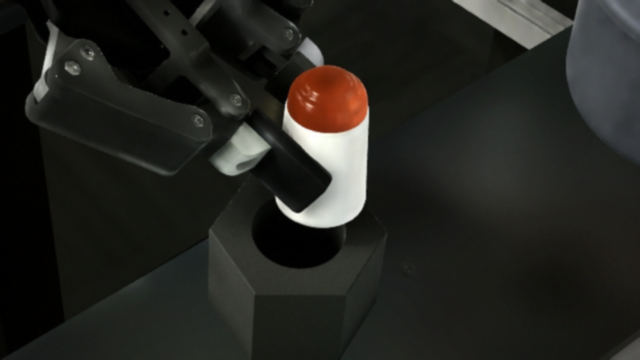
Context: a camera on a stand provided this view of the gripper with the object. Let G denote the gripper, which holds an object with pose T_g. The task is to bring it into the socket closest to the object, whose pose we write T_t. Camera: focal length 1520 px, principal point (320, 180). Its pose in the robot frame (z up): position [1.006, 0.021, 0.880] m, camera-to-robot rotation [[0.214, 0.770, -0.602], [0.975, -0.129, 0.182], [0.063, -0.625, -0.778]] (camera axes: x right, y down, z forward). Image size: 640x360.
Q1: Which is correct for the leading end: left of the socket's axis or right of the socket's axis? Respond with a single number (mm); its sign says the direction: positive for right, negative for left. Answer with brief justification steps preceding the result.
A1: Leading end at (319, 199), socket at (298, 229)
Gap along the axis ≈ 10.7 mm
Pushed straight in, it lands at (317, 217)
Its miss has a component of 17.8 px right
Scale that way ≈ 2.61 px/mm
Offset = 17.8 / 2.61 = 6.8 mm
Final answer: 6.8

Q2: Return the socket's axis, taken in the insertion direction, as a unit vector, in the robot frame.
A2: [0.00, 0.00, -1.00]

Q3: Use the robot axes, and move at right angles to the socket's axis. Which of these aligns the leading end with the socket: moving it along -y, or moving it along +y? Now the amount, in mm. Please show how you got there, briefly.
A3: Move right ≈ -6.8 mm, along [0.28, 0.96, 0.00]
Move farther from the camera ≈ -7.0 mm, along [-0.96, 0.28, 0.00]
y: -6.8 × 0.96 + -7.0 × 0.28 = -8.5 mm
Final answer: -y, 8.5 mm

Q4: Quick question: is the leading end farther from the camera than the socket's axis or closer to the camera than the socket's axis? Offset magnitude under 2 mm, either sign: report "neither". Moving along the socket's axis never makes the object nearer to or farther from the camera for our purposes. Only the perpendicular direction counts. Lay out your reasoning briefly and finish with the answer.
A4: Leading end at (319, 199), socket at (298, 229)
Gap along the axis ≈ 10.7 mm
Pushed straight in, it lands at (317, 217)
Its miss has a component of 14.6 px farther from the camera
Scale that way ≈ 2.07 px/mm
Offset = 14.6 / 2.07 = 7.1 mm
Final answer: Farther

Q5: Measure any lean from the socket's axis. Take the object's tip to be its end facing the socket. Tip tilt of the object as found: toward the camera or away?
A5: As found, the tip is tilted 8° toward the camera.

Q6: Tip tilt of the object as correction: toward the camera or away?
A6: As correction, the tip should be tilted 8° away from the camera.

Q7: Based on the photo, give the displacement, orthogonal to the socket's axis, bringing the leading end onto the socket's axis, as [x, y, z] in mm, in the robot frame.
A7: [4.8, -8.6, 0.0]

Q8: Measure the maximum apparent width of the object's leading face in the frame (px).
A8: 87 px

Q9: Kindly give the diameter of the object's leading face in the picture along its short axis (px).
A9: 59 px

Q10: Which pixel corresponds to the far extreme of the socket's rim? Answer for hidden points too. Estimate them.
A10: (302, 193)

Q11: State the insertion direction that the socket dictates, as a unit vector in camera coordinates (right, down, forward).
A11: [-0.06, 0.63, 0.78]

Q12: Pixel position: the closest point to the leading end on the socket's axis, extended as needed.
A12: (300, 212)
